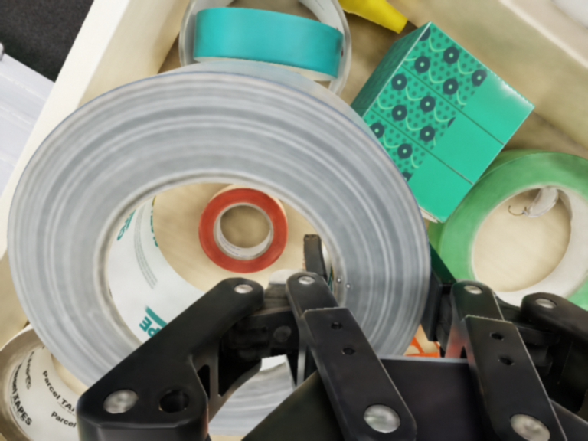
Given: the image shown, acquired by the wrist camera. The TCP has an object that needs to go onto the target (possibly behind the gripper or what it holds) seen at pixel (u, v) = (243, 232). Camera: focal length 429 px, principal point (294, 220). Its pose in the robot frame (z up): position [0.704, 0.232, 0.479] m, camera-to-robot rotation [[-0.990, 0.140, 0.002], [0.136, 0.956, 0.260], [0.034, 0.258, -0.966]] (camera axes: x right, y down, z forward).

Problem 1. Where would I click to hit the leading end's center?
(239, 228)
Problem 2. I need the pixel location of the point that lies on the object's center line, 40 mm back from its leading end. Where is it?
(224, 276)
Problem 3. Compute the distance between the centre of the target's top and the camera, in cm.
25.8 cm
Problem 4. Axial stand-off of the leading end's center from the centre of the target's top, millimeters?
64.6 mm
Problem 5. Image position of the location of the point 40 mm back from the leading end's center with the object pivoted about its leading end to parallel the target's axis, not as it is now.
(229, 260)
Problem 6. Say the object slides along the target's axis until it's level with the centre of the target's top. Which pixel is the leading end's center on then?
(249, 197)
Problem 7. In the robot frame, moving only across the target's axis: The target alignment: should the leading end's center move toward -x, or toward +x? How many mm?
+x, 7.0 mm
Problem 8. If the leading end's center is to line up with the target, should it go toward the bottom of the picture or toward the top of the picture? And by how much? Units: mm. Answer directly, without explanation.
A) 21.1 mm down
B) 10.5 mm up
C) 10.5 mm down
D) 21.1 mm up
A
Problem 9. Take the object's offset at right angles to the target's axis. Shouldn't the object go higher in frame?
No
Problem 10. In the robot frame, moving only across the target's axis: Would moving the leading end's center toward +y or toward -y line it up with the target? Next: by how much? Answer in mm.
+y, 20.3 mm
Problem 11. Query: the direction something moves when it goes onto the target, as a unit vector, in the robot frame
[0.00, 0.00, -1.00]
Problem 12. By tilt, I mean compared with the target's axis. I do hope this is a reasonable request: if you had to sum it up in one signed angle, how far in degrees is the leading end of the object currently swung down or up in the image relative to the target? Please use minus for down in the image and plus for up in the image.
+9°
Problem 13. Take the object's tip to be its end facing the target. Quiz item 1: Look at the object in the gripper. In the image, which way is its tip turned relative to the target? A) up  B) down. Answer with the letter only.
A
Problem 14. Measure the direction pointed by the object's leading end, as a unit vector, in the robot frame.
[-0.07, -0.15, -0.99]
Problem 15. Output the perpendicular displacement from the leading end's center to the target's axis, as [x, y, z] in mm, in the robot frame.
[7.0, 20.3, 0.0]
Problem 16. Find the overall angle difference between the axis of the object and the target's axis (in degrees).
10°
